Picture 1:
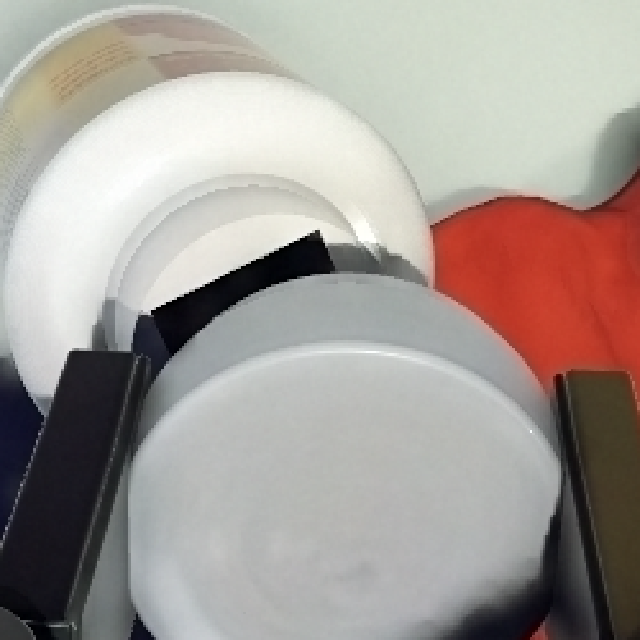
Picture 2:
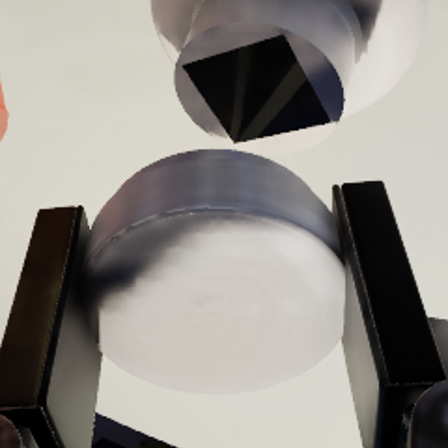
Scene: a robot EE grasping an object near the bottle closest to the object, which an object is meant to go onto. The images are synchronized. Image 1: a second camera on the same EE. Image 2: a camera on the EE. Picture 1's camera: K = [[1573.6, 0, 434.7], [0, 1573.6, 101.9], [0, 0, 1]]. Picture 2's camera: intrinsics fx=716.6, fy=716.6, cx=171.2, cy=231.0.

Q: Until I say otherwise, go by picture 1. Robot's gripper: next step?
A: Swing the object's tail end 16 degrees to the right and 10 degrees toward the top of the picture, pivoting on its leading end. Move the object 2.4 mm toward the bottom of the picture. Then slide it straight on.
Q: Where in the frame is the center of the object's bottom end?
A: (347, 440)
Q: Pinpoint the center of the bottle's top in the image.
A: (270, 347)
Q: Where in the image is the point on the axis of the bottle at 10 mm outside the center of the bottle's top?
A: (291, 378)
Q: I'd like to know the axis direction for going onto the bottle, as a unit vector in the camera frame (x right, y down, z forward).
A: [-0.33, -0.20, 0.92]
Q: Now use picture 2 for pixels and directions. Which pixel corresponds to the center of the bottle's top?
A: (256, 94)
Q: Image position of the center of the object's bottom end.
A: (213, 241)
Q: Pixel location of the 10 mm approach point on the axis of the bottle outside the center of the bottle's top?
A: (243, 132)
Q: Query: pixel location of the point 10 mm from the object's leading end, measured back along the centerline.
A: (213, 286)
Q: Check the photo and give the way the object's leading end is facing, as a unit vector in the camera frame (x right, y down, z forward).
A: [0.04, -0.66, 0.75]
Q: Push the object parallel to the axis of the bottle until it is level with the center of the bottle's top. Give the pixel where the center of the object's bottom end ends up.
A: (258, 104)
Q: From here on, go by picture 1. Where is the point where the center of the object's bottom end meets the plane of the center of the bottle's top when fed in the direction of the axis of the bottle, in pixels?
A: (268, 328)
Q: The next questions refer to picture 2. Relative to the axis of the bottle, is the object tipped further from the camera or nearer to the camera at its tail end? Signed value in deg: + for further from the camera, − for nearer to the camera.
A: -16
